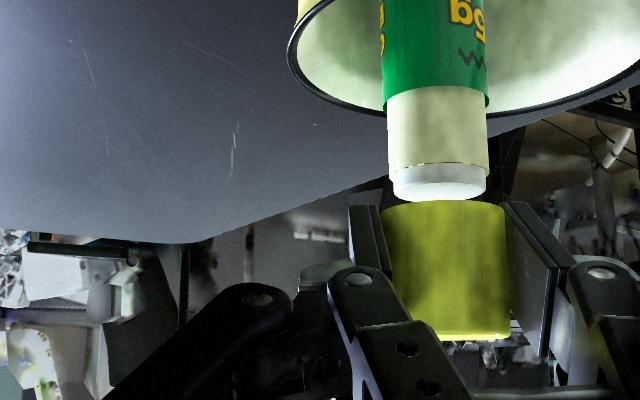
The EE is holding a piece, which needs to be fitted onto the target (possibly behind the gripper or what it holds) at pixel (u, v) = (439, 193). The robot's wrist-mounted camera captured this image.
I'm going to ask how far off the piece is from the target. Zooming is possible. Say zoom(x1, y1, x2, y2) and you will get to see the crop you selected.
zoom(270, 50, 620, 400)
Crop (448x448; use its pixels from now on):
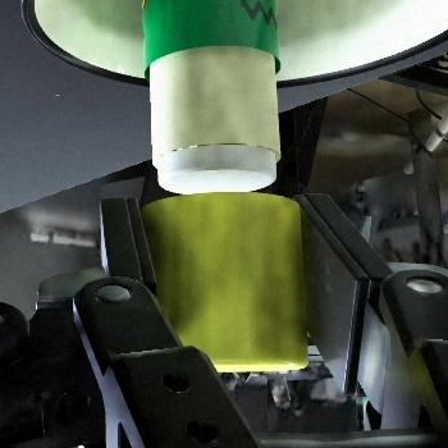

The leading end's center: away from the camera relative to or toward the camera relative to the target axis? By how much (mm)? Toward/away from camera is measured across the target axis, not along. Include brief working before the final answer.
Leading end at (218, 210), target at (217, 183)
Gap along the axis ≈ 9.4 mm
Pushed straight on, it lands at (216, 162)
Its miss has a component of 20.8 px toward the camera
Scale that way ≈ 1.21 px/mm
Offset = 20.8 / 1.21 = 17.2 mm
Answer: 17.2 mm toward

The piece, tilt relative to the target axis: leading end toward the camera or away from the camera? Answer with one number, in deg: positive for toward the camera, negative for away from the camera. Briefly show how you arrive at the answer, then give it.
If it were straight, the piece would be seen about 78° from end-on
It's seen about 77° from end-on
Its tail end leans 78 - 77 = 1° toward the camera, so its leading end points away from the camera
Answer: -1
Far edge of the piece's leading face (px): (218, 226)
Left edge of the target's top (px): (158, 186)
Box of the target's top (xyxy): [159, 169, 277, 196]
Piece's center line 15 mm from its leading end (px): (221, 288)
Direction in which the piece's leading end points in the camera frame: [0.00, -0.97, 0.24]
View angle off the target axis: 76°
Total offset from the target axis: 17.2 mm
